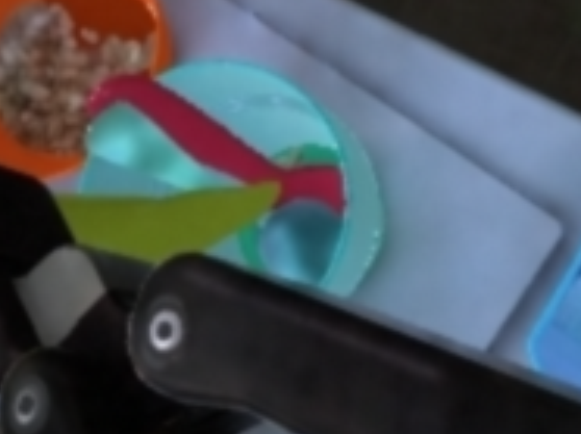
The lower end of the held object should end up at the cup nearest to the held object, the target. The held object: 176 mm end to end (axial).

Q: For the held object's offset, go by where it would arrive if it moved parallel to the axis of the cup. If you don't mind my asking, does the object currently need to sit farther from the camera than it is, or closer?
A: farther
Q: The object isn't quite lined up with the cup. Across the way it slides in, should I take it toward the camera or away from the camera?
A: away
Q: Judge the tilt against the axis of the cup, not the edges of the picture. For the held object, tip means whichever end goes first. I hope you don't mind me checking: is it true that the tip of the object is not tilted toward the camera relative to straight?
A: No
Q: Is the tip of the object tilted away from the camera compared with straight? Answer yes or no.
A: no
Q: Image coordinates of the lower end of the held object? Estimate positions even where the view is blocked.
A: x=271, y=205
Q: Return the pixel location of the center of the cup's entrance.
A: x=209, y=200
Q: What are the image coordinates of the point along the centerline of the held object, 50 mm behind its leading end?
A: x=198, y=211
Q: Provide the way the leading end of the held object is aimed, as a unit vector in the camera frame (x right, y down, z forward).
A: [0.33, 0.15, 0.93]
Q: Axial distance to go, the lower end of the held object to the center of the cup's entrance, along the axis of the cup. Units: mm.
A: Can't tell exactly at this size: about 0 to 27 mm. A closer look would settle it.
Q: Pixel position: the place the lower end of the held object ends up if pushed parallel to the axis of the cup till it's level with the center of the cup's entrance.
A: x=278, y=206
